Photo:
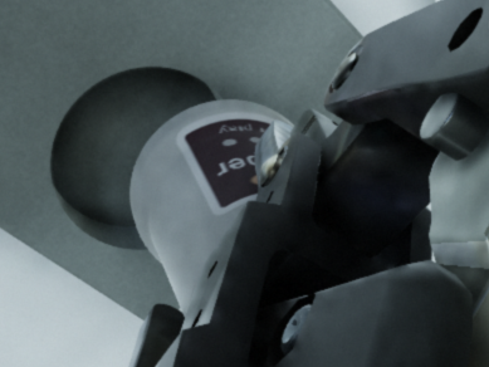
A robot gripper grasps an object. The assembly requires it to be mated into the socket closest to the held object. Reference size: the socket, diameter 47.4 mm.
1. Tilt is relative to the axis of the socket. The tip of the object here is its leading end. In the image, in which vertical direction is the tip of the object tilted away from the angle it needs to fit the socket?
Up
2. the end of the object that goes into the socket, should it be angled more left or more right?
left
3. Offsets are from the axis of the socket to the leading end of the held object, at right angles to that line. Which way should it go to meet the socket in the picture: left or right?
Left
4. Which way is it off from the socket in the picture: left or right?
Right
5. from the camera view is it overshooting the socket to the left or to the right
to the right
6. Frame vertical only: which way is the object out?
Toward the bottom
